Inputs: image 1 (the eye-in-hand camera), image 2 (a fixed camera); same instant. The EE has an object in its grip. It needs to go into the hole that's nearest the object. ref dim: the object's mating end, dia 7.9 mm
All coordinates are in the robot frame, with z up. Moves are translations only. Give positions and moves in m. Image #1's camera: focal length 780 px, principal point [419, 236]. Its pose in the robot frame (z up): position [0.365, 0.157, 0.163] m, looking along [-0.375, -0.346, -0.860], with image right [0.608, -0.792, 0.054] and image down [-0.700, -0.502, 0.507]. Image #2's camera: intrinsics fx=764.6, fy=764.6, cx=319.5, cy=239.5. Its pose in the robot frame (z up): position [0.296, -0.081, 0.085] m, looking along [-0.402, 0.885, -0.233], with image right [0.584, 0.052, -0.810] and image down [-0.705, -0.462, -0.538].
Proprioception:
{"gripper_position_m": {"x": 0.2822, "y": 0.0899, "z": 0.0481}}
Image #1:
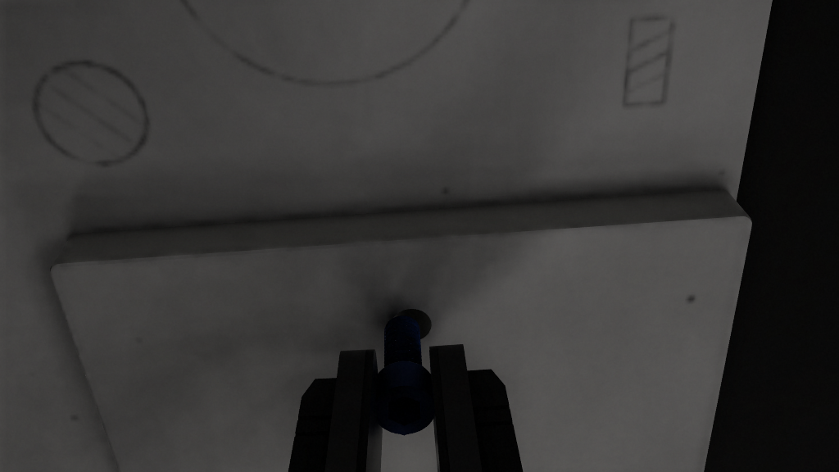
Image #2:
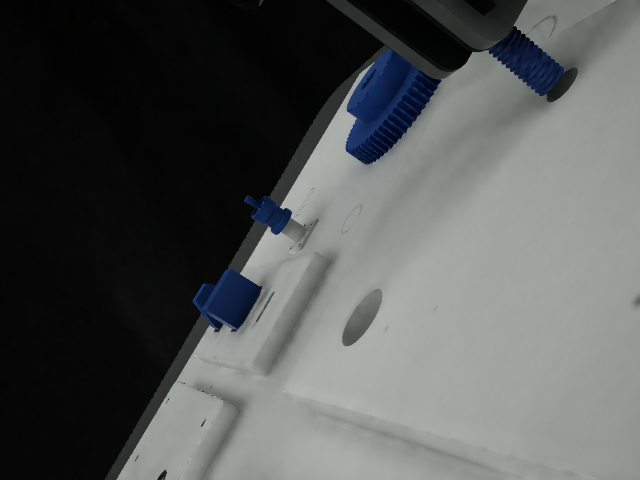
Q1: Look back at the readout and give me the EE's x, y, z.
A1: {"x": 0.2822, "y": 0.0899, "z": 0.0481}
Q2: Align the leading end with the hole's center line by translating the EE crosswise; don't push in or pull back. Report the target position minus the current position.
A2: {"x": 0.0010, "y": -0.0019, "z": 0.0000}
